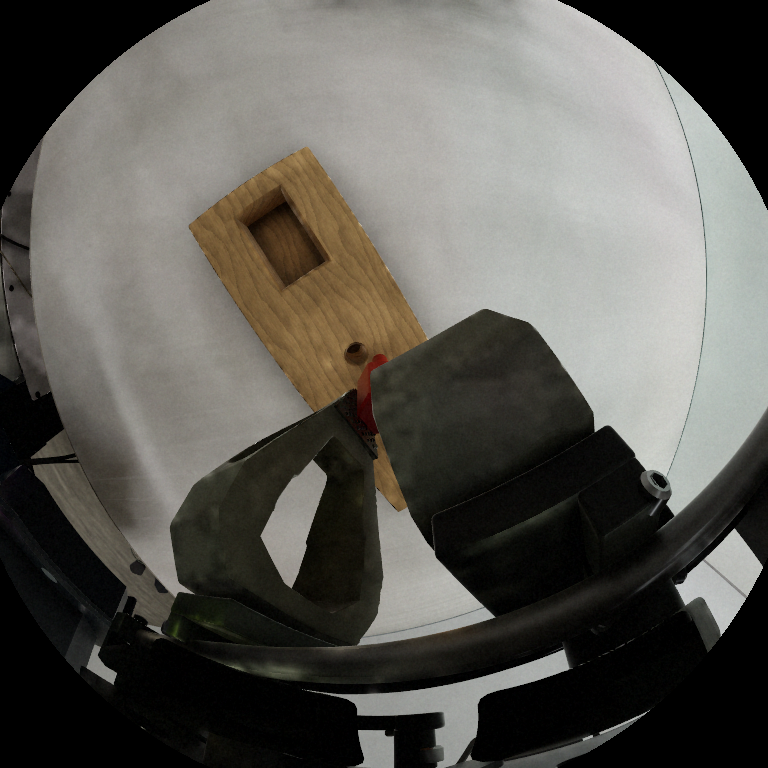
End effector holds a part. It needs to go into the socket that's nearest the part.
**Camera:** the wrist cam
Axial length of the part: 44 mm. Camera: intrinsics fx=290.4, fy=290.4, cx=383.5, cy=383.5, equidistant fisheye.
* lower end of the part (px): (379, 356)
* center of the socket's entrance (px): (356, 354)
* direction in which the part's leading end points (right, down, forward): [-0.07, -0.49, 0.87]
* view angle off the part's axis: 24°
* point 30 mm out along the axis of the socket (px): (364, 372)

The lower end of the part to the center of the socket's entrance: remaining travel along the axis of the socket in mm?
Can't tell exactly when looking along the axis: probably 0 to 10 mm. A look from the side would settle it.
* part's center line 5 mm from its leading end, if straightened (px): (381, 359)
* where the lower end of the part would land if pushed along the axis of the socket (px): (378, 355)

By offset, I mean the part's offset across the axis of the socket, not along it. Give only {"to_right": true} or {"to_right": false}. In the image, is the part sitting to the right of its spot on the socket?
{"to_right": true}

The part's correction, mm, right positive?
-10.0 mm

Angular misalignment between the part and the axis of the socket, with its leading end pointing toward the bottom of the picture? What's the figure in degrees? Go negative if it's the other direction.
-11

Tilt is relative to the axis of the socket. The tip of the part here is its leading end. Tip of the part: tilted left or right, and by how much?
Right by 7°

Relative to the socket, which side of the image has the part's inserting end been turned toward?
Right

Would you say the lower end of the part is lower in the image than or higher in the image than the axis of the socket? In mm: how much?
lower, 1.1 mm
